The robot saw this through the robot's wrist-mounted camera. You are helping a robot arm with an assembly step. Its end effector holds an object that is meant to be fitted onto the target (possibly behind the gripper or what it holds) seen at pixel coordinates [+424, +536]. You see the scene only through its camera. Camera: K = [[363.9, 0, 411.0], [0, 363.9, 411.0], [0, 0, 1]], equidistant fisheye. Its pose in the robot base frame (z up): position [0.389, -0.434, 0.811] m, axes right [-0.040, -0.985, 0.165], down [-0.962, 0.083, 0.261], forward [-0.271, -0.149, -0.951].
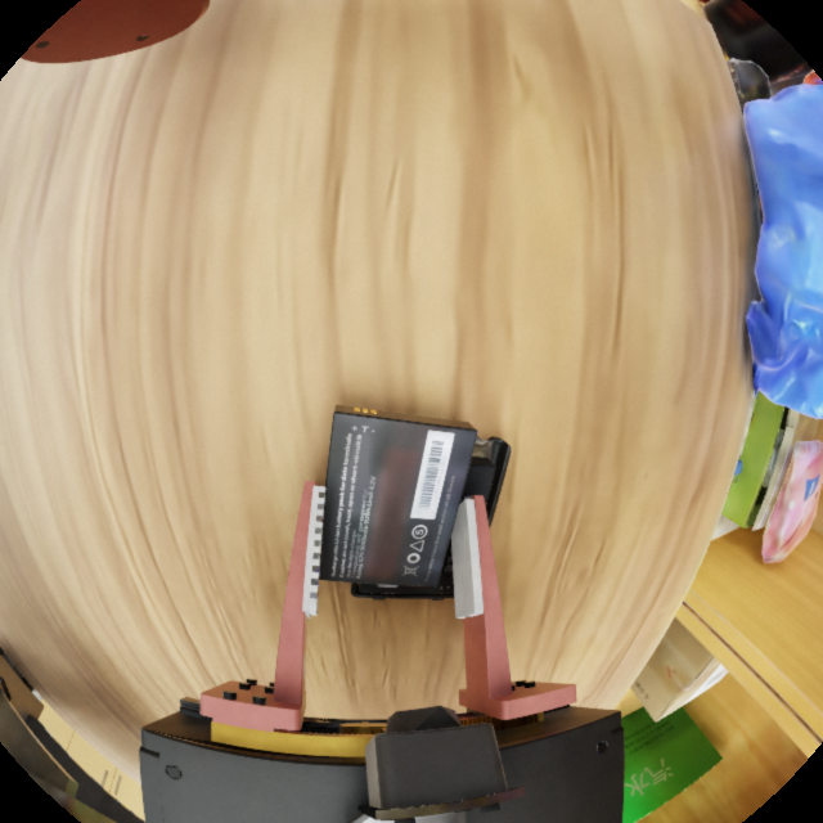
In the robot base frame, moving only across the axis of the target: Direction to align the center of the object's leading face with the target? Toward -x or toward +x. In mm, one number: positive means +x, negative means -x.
-22.5
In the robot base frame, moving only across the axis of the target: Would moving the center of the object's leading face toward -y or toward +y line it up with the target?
-y
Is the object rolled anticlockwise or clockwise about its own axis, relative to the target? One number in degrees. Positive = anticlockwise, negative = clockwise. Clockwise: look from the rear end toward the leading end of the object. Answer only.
-1
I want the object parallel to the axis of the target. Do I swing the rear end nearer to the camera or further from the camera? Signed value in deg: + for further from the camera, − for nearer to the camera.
0
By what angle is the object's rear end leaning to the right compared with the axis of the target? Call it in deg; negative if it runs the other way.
0
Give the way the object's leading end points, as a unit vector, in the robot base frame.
[0.00, -0.01, -1.00]
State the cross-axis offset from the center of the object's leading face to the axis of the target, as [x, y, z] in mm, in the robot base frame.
[-22.5, -14.2, 0.0]
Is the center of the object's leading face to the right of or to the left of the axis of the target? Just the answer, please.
left
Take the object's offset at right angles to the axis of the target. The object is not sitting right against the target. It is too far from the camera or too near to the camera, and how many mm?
Too near to the camera, by 24.8 mm.
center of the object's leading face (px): [389, 499]
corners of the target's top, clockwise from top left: [377, 455], [498, 466], [460, 594], [358, 593]
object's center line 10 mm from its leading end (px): [391, 513]
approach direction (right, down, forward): [-0.17, -0.26, 0.95]
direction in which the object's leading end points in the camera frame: [-0.16, -0.26, 0.95]
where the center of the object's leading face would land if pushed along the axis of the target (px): [387, 494]
